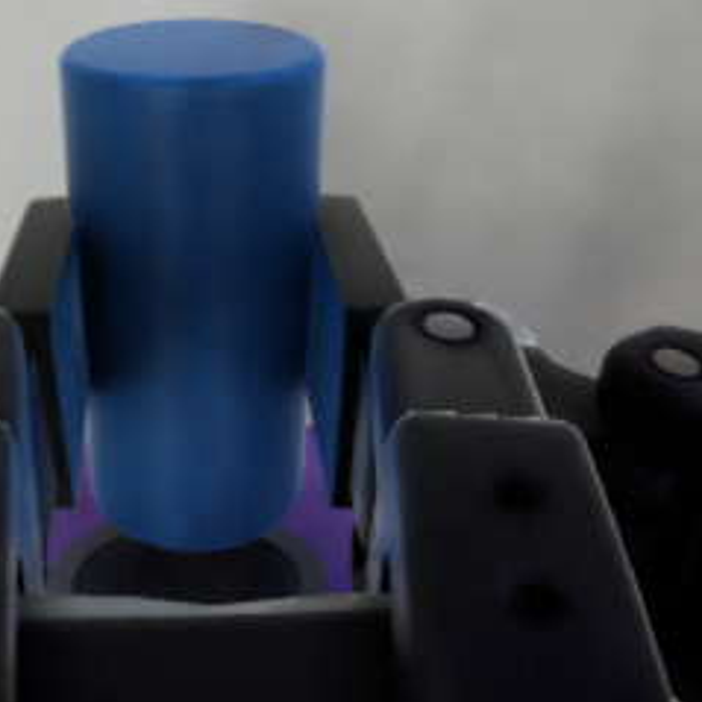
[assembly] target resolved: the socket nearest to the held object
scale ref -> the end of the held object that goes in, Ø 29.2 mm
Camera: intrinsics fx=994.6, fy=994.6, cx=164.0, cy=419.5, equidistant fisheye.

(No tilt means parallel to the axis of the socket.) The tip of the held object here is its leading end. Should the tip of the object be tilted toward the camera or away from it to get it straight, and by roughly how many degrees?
Toward the camera, 12°

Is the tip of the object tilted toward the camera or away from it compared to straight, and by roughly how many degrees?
Away from the camera, 12°

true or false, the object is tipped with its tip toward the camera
false

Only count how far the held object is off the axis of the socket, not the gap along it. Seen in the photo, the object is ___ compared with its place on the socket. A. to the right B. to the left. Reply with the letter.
A

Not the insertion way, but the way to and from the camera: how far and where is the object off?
7.1 mm too far from the camera

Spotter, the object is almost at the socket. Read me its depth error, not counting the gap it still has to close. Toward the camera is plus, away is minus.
-7.1 mm

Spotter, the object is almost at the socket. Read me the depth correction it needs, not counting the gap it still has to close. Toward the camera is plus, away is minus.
+7.1 mm
